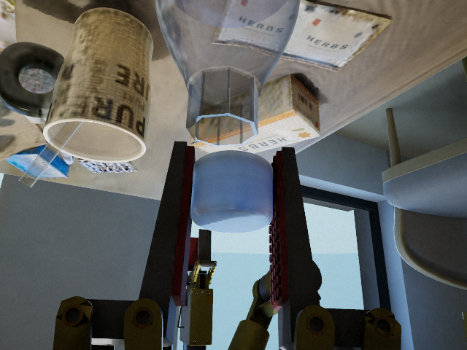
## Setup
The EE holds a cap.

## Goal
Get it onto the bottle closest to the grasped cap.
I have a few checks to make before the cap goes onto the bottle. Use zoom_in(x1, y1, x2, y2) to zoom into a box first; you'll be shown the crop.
zoom_in(150, 80, 320, 250)
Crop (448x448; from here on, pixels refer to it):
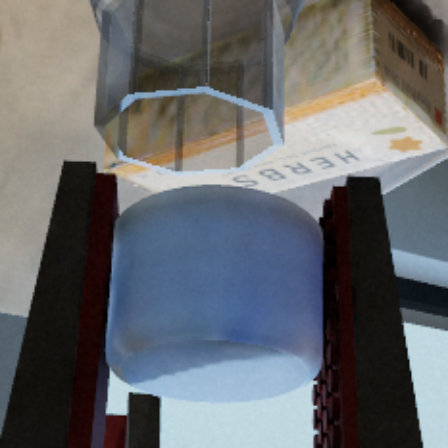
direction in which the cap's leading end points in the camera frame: [0.03, -0.89, 0.45]
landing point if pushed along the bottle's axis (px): [219, 189]

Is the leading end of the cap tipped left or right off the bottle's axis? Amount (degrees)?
0°
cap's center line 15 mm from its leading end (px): [215, 325]
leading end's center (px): [217, 233]
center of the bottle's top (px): [190, 135]
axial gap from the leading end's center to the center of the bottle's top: 8 mm

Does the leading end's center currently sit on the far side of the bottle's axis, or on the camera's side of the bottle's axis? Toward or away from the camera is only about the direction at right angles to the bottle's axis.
far side

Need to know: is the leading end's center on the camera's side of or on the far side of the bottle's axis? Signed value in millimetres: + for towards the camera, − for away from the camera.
-17

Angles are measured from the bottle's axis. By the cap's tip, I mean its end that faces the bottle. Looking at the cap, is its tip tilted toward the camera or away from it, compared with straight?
away

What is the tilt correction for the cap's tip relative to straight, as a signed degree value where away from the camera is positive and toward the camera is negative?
-5°
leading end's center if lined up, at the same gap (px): [188, 184]
